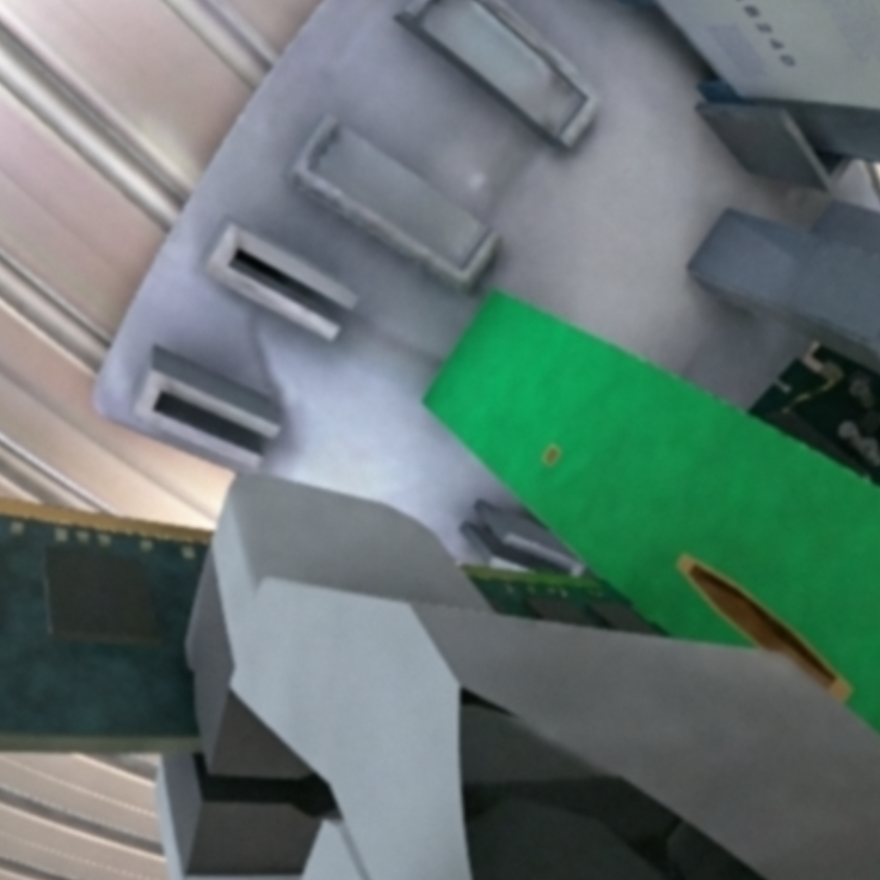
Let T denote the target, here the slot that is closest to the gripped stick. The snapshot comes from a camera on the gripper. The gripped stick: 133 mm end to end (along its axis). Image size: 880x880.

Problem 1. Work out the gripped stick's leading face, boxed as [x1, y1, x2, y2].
[602, 580, 735, 695]
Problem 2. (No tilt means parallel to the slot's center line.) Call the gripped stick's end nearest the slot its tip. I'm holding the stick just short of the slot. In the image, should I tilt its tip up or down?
Down
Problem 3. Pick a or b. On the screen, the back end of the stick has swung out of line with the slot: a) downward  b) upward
a
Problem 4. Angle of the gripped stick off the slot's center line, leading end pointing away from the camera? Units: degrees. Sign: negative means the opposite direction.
6
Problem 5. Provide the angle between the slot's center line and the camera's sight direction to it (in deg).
31°
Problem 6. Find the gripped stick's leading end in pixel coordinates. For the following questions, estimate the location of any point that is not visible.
(664, 634)
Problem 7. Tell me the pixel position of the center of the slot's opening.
(756, 622)
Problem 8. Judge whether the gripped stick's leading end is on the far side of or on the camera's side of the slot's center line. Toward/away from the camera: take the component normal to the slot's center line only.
far side
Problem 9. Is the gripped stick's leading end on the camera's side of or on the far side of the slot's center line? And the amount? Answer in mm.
far side, 13.1 mm
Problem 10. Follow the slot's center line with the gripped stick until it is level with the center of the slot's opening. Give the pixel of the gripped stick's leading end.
(675, 638)
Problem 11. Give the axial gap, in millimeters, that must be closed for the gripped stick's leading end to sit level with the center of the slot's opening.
3.0 mm
